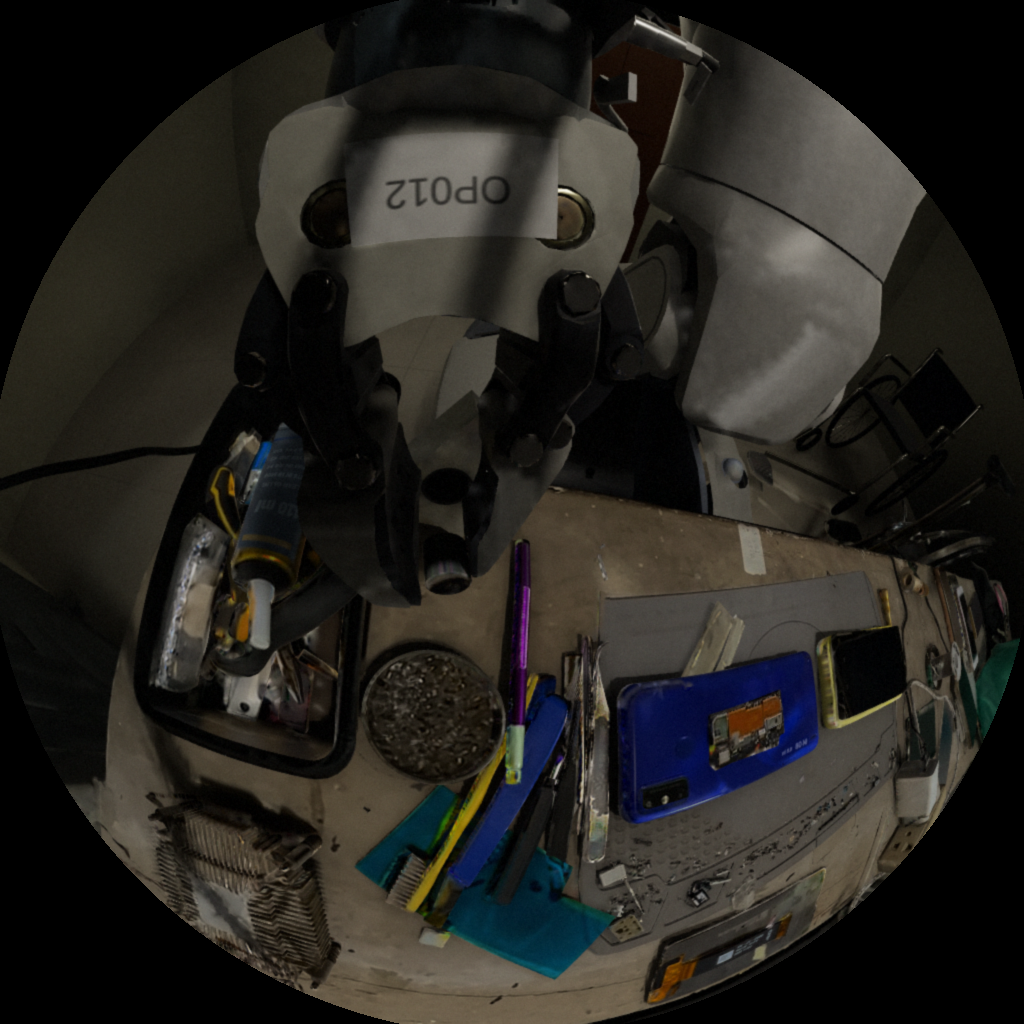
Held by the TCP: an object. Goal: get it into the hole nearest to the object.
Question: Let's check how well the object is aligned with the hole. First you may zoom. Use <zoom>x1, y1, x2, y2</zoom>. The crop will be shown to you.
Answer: <zoom>350, 400, 580, 630</zoom>
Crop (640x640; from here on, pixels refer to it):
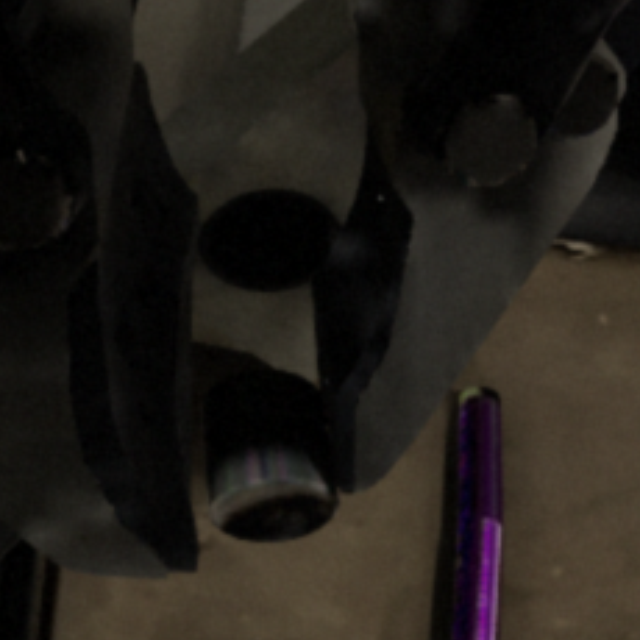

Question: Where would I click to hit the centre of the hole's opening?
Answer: (271,243)

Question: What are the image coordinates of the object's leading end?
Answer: (261,402)

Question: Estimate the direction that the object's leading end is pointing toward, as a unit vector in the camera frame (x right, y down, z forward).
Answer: [-0.19, -0.72, 0.67]

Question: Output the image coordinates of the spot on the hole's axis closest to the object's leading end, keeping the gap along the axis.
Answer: (290,419)

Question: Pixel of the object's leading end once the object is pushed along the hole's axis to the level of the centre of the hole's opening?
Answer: (246,225)

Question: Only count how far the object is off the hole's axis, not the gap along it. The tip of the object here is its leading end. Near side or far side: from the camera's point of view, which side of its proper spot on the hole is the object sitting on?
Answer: Near side

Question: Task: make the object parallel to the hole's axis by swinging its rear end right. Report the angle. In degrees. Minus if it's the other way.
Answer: 0

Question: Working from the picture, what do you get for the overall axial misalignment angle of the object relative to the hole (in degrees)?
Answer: 3
